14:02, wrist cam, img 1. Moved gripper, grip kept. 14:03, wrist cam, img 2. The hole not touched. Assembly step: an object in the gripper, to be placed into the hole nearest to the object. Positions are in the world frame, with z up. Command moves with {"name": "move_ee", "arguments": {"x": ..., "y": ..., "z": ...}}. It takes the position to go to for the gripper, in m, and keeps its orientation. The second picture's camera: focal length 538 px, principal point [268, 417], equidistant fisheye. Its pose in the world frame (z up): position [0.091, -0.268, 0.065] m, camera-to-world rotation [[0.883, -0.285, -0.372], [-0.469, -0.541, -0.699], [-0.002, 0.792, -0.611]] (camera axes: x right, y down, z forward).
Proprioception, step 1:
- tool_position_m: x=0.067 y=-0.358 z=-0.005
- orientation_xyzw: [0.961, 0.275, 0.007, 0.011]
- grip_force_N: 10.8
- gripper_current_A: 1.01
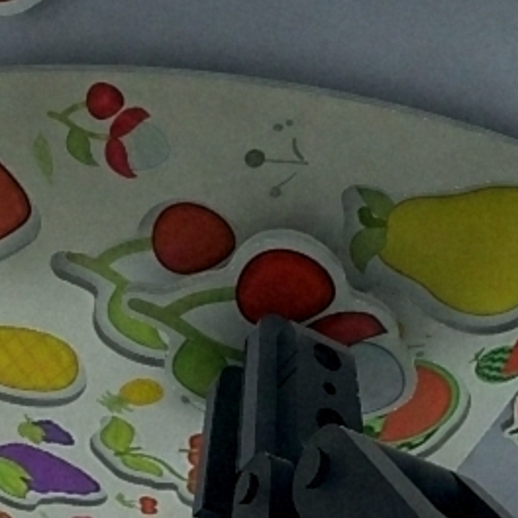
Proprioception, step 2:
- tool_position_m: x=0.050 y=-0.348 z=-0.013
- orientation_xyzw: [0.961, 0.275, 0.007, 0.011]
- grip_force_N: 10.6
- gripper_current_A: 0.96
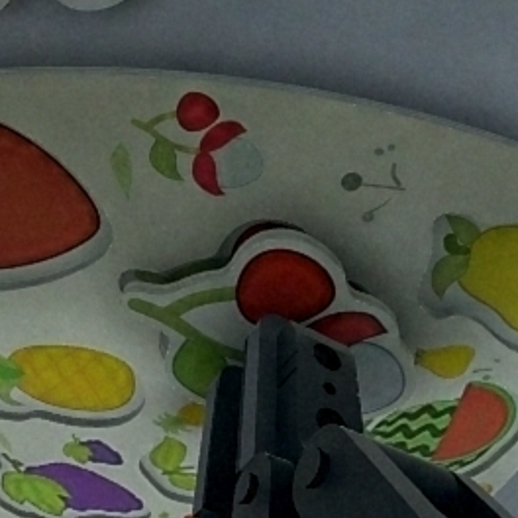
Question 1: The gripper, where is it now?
x=0.050 y=-0.348 z=-0.013
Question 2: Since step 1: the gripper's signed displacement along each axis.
x=-0.017 y=0.010 z=-0.008
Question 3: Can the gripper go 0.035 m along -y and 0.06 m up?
{"name": "move_ee", "arguments": {"x": 0.050, "y": -0.383, "z": 0.047}}
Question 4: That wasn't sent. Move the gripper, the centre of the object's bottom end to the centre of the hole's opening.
{"name": "move_ee", "arguments": {"x": 0.046, "y": -0.350, "z": -0.022}}
